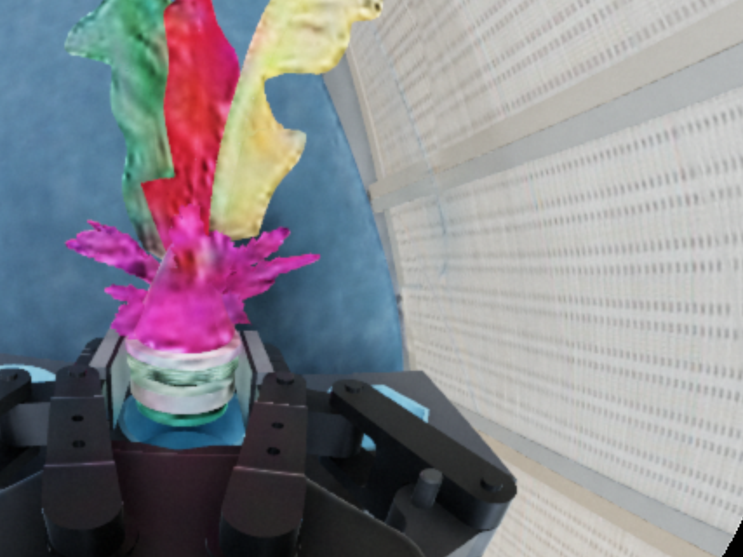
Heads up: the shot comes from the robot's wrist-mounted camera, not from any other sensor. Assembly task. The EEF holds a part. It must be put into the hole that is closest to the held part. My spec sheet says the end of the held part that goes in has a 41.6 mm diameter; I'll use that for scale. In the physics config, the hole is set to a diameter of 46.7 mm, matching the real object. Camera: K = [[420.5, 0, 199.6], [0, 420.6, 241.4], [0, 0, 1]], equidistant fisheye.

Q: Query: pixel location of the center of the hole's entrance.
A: (187, 415)

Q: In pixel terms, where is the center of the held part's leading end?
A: (181, 402)

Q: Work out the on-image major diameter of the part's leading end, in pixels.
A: 91 px

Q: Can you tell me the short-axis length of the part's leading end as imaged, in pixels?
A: 45 px

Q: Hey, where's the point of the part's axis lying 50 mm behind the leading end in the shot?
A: (185, 273)

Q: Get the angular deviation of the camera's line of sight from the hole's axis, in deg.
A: 55 degrees

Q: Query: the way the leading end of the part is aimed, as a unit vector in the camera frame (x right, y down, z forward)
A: [-0.04, 0.99, 0.14]

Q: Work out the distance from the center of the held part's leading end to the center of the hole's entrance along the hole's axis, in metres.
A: 0.0034 m

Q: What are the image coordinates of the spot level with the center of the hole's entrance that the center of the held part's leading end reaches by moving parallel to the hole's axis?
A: (181, 409)

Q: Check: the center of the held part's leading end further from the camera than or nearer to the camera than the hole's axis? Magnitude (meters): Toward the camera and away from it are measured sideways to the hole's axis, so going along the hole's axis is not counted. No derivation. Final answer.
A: further, 0.0035 m

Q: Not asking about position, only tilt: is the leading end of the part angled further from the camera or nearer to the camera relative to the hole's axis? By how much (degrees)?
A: nearer, 4 degrees

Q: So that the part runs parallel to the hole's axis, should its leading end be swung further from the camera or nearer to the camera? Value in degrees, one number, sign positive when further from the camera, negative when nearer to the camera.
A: 4

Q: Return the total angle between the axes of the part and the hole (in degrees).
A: 4 degrees
